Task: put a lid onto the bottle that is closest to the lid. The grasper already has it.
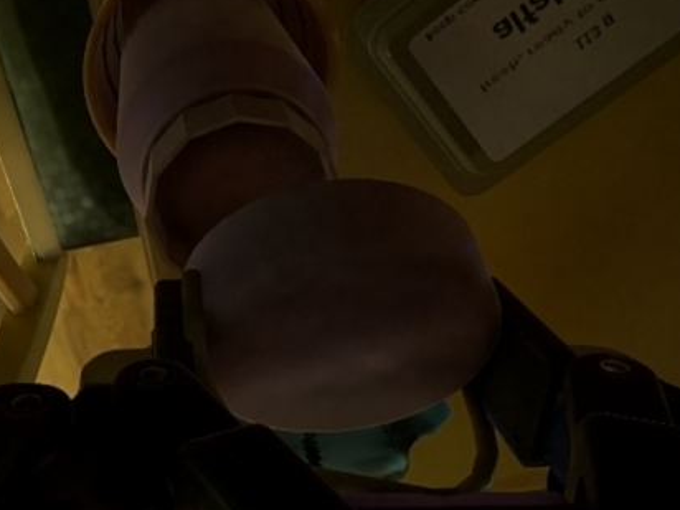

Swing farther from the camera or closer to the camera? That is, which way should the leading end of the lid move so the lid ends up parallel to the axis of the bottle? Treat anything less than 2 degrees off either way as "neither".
farther
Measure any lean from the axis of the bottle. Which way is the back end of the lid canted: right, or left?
It's canted left.
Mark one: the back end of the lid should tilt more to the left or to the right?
right
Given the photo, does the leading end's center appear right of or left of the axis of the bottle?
right
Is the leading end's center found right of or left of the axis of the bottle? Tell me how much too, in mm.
12.5 mm right
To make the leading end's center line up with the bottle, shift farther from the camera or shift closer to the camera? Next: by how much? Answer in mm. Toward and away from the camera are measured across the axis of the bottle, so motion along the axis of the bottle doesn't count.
4.7 mm farther
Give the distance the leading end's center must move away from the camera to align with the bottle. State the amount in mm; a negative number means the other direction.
4.7
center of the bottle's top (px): (244, 210)
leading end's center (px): (326, 281)
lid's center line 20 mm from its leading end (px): (343, 365)
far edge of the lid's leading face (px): (353, 356)
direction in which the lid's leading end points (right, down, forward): [-0.03, -0.73, 0.68]
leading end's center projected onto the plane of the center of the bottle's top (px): (284, 179)
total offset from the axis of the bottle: 13.4 mm
